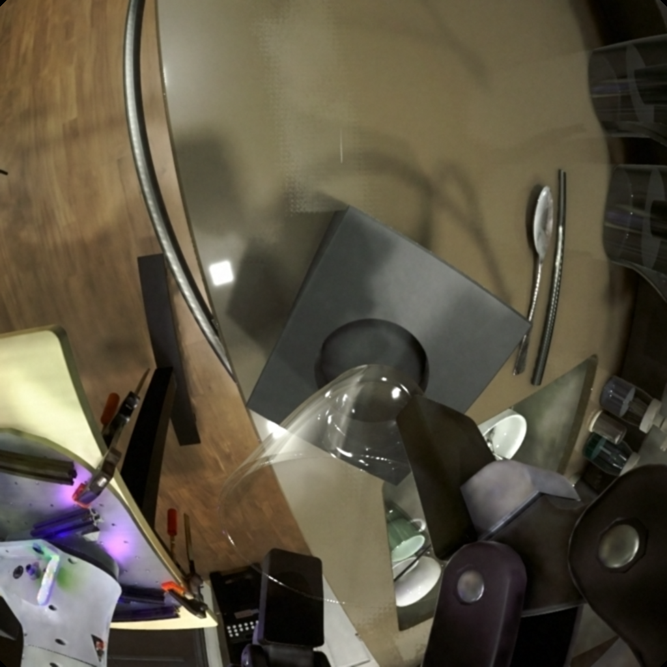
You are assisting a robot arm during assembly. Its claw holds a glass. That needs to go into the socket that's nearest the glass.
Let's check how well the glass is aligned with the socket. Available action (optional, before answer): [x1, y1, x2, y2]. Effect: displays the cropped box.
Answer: [180, 240, 590, 650]
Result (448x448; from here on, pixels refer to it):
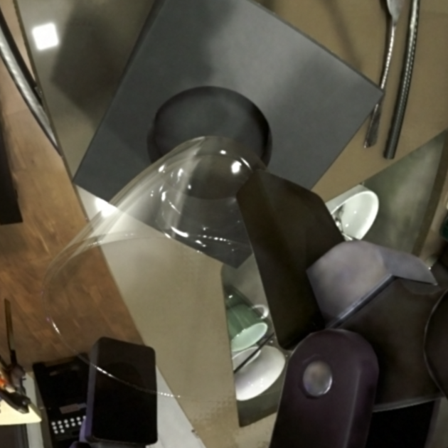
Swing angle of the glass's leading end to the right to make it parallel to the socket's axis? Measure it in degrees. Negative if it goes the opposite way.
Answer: -1
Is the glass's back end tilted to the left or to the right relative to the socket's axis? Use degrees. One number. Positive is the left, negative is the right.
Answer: 1
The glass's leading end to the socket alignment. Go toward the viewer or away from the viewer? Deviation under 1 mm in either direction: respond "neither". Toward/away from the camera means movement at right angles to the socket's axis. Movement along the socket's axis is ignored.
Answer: toward
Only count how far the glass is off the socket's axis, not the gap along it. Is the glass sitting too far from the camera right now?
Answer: Yes
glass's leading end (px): (212, 183)
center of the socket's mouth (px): (209, 147)
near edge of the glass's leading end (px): (218, 134)
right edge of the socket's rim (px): (271, 154)
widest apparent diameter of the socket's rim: 125 px
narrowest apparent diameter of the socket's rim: 113 px
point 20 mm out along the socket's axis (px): (205, 171)
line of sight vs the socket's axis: 27°
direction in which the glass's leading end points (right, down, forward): [0.19, -0.33, 0.92]
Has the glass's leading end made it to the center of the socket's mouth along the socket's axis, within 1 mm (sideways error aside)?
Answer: no
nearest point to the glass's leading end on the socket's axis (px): (207, 159)
